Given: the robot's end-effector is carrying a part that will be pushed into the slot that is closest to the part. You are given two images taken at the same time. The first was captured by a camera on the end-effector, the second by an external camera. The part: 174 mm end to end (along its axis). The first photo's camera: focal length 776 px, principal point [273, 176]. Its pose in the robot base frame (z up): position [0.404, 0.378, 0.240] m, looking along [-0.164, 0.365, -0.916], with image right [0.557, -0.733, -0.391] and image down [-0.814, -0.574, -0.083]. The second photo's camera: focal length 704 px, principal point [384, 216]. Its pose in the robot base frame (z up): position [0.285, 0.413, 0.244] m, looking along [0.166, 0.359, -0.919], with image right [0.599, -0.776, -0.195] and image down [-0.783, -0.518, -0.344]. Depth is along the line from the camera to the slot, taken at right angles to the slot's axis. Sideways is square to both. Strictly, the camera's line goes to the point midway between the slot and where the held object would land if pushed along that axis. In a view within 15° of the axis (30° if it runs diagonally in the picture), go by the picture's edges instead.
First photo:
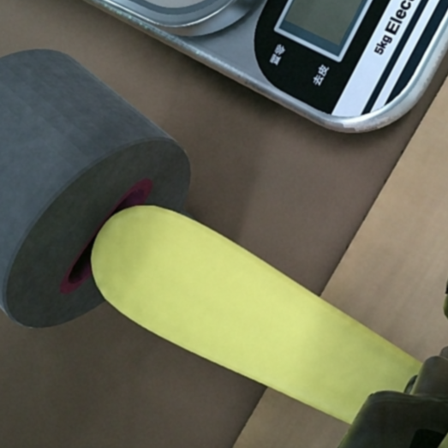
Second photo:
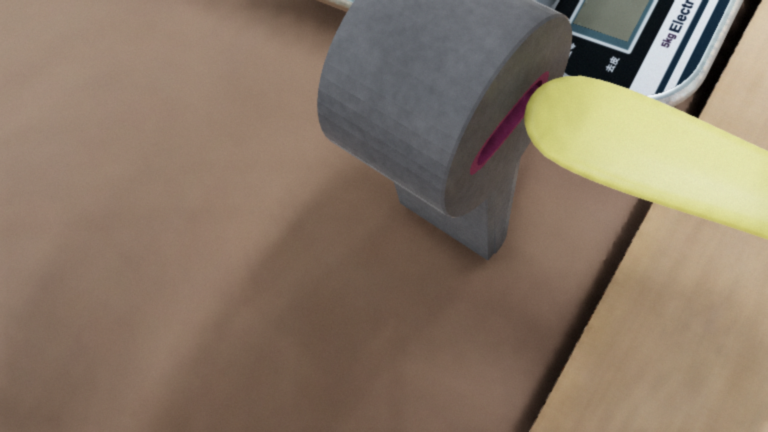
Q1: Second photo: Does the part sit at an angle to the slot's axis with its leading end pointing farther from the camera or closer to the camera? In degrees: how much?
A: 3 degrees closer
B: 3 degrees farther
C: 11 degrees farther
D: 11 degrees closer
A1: D

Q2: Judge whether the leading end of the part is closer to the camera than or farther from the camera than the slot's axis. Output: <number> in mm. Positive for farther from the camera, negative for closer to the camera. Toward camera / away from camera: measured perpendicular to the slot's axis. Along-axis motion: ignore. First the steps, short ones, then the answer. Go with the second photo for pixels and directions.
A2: The second photo: leading end at [528, 101], slot at [510, 122]
The first photo: leading end at [98, 234], slot at [106, 236]
Let g be the gap along the axis, d the offset away from the second photo's camera, and s the offset downward in the second photo
s ≈ -5.9 mm
In the second photo it looks 1.1 mm out along the axis: 0.96 g + 0.28 d + 0.01 s = 1.1
In the first photo it looks 0.7 mm across the axis (down is positive): -0.72 d + 0.69 s = 0.7
Solving: g = 3.1 mm, d = -6.6 mm
Answer: -6.6

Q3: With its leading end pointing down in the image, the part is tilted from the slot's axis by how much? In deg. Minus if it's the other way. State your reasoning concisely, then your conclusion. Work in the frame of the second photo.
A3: Leading end at [528, 101]
50 mm back along its center line: [761, 194]
If it were straight, that would be at [752, 222]
The difference has a component of 30.7 px up in the image
At about 5.33 px/mm, that's 30.7 / 5.33 = 5.8 mm
Its back end leans asin(5.8 / 50) = 7° that way, so its leading end points down in the image
Answer: 7

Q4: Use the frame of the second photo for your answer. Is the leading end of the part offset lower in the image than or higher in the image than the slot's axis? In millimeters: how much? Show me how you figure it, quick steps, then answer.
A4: Leading end at [528, 101], slot at [510, 122]
Gap along the axis ≈ 3.1 mm
Pushed straight in, it lands at [516, 94]
Its miss has a component of 27.1 px up in the image
Scale that way ≈ 4.62 px/mm
Offset = 27.1 / 4.62 = 5.9 mm
Answer: 5.9 mm higher
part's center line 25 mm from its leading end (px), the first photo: [200, 291]
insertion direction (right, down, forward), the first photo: [-0.73, -0.57, 0.37]
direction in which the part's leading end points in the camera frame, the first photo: [-0.86, -0.43, 0.28]
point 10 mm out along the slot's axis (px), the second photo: [548, 143]
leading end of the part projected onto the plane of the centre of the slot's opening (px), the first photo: [89, 225]
